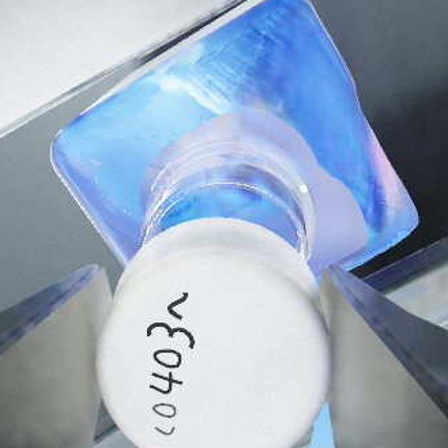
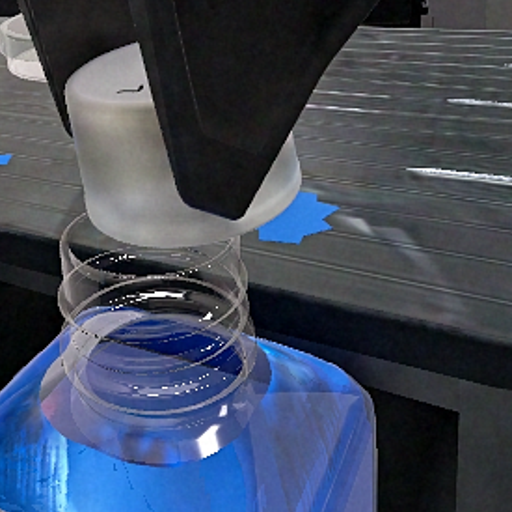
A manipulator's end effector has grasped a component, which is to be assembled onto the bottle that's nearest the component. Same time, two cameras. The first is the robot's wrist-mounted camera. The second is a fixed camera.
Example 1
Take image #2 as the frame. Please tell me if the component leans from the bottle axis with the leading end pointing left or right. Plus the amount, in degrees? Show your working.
Leading end at (191, 189)
10 mm back along its center line: (182, 141)
If it were straight, that would be at (187, 139)
The difference has a component of 5.5 px left
At about 5.4 px/mm, that's 5.5 / 5.4 = 1.0 mm
Its rear end leans asin(1.0 / 10) = 6° that way, so its leading end points right
=> right, 6°

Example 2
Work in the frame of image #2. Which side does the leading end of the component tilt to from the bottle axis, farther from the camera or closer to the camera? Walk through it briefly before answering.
Leading end at (191, 189)
10 mm back along its center line: (182, 141)
If it were straight, that would be at (187, 139)
The difference has a component of 1.0 px closer to the camera
At about 1.96 px/mm, that's 1.0 / 1.96 = 0.5 mm
Its rear end leans asin(0.5 / 10) = 3° that way, so its leading end points farther from the camera
=> farther

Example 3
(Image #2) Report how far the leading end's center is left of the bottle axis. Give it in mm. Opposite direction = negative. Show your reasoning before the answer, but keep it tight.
Leading end at (191, 189), bottle at (148, 231)
Gap along the axis ≈ 6.0 mm
Pushed straight on, it lands at (193, 217)
Its miss has a component of 46.8 px right
Scale that way ≈ 5.28 px/mm
Offset = 46.8 / 5.28 = 8.9 mm
=> -8.9

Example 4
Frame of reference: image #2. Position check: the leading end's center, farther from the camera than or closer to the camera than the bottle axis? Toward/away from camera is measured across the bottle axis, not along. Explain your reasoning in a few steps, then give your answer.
Image #2: leading end at (191, 189), bottle at (148, 231)
Image #1: leading end at (218, 320), bottle at (222, 262)
Let g be the gap along the axis, d the offset away from image #2's camera, and s the offset to the right in image #2
s ≈ 8.9 mm
In image #2 it looks 7.3 mm out along the axis: 0.89 g + 0.46 d - 0.02 s = 7.3
In image #1 it looks 0.1 mm across the axis (right is positive): 0.9 d - 0.44 s = 0.1
Solving: g = 6.1 mm, d = 4.5 mm
=> farther
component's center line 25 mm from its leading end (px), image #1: (215, 369)
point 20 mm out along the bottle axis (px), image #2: (138, 132)
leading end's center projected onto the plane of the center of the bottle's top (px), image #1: (219, 308)
